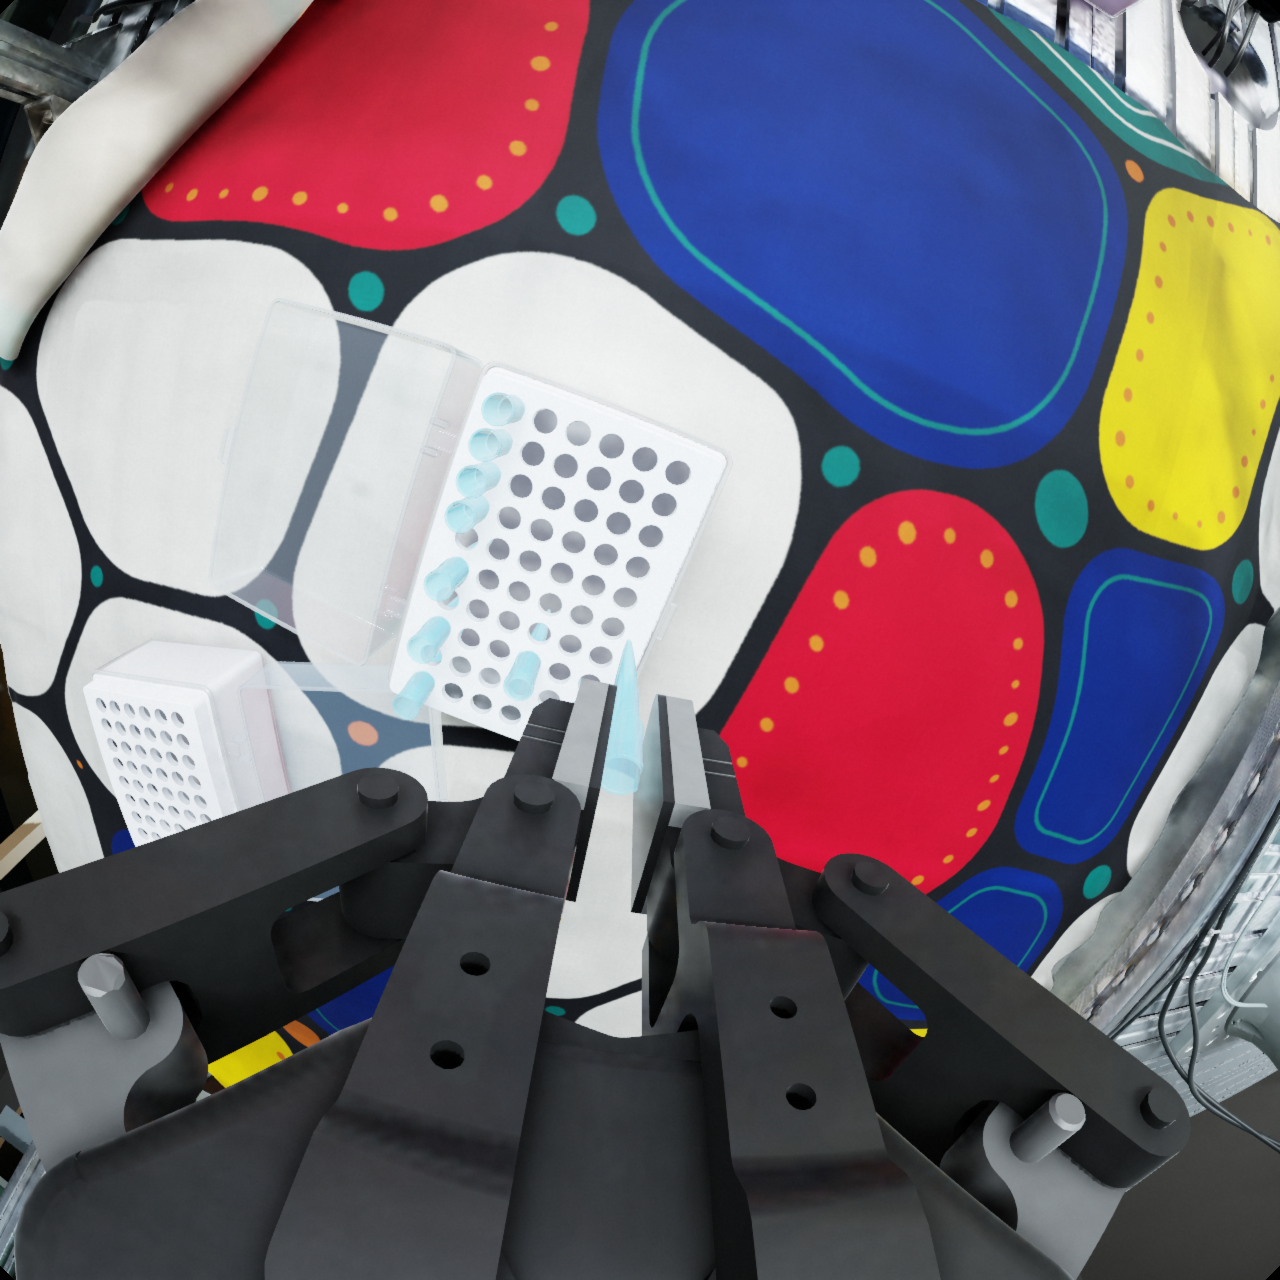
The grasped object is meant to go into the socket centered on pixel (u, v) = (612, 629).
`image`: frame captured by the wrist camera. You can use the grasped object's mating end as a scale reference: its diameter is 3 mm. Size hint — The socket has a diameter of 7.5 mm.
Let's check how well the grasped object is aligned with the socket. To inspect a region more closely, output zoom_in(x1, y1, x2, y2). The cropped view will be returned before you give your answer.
zoom_in(570, 580, 680, 690)
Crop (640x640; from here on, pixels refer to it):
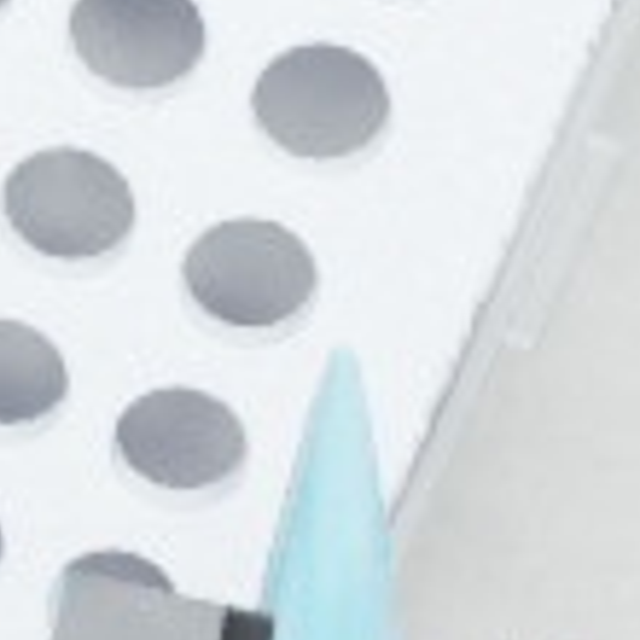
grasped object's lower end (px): (343, 359)
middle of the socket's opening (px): (247, 285)
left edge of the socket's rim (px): (177, 280)
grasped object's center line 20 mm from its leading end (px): (332, 516)
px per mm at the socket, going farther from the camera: 17.4
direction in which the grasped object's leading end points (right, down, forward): [0.01, -0.35, 0.94]
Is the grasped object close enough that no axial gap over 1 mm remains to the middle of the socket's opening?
no
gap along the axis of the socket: 16.0 mm
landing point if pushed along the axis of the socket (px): (347, 255)
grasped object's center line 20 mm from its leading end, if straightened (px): (336, 516)
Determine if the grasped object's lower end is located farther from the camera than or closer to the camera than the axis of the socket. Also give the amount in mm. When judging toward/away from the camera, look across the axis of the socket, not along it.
2.2 mm closer
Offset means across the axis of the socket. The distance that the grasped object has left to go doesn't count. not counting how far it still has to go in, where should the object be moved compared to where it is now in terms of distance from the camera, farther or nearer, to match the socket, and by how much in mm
farther, 2.2 mm
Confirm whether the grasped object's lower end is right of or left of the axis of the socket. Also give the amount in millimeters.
5.2 mm right
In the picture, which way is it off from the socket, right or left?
right
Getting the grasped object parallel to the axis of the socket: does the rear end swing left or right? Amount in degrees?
1° right
